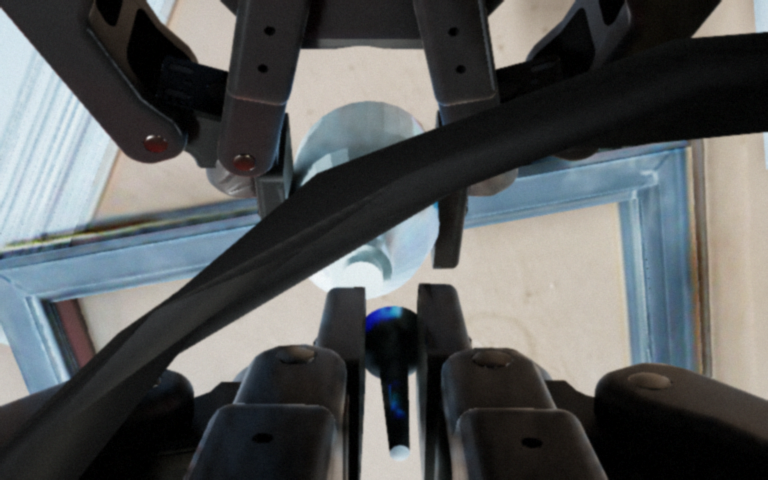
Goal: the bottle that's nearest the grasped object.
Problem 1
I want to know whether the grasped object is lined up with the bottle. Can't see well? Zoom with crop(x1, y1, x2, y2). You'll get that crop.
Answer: crop(250, 170, 560, 480)
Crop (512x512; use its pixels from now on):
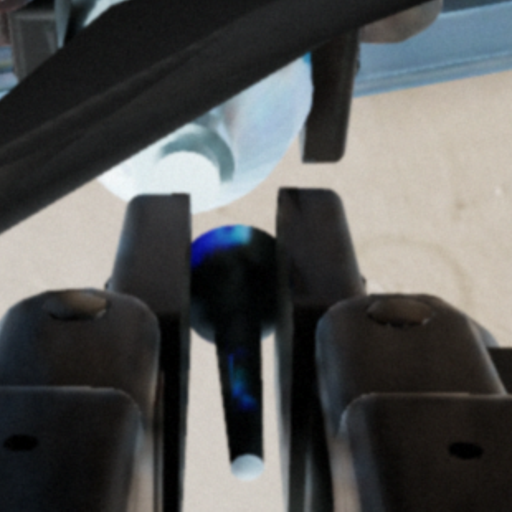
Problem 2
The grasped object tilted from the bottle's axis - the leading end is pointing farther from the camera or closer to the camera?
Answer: closer
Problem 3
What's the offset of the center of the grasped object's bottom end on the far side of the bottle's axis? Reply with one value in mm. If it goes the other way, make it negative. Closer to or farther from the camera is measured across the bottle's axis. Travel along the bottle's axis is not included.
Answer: -1.9
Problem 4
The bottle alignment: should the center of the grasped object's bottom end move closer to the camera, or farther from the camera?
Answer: farther
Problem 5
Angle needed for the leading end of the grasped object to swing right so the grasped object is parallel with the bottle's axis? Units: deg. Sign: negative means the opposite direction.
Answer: +1
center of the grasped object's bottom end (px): x=233, y=275
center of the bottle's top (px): x=184, y=183
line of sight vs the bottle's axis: 26 degrees
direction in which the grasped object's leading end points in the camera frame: [-0.04, -0.47, 0.88]
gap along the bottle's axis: 27.2 mm
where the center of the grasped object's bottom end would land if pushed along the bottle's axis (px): x=226, y=169
